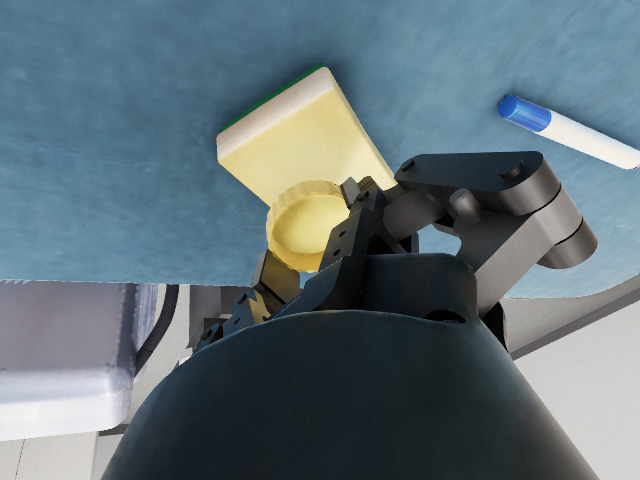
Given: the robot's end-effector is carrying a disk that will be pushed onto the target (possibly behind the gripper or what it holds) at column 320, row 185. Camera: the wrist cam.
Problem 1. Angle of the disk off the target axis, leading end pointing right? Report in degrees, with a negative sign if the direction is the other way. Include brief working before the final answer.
Leading end at [311, 219]
10 mm back along its center line: [315, 230]
If it were straight, that would be at [315, 235]
The difference has a component of 1.8 px right
At about 2.07 px/mm, that's 1.8 / 2.07 = 0.9 mm
Its tail end leans asin(0.9 / 10) = 5° that way, so its leading end points left
=> -5

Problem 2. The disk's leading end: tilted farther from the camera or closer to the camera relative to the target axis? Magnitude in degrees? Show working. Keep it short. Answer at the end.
If it were straight, the disk would be seen about 52° from end-on
It's seen about 35° from end-on
Its tail end leans 52 - 35 = 17° closer to the camera, so its leading end points farther from the camera
=> Farther, 17°

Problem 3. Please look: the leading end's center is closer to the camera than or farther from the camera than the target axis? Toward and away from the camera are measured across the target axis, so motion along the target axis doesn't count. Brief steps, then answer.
Leading end at [311, 219], target at [320, 185]
Gap along the axis ≈ 29.9 mm
Pushed straight on, it lands at [302, 177]
Its miss has a component of 12.1 px closer to the camera
Scale that way ≈ 1.25 px/mm
Offset = 12.1 / 1.25 = 9.7 mm
=> Closer

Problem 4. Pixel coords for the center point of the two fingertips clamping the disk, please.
[318, 234]

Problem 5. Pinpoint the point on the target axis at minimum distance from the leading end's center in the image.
[330, 226]
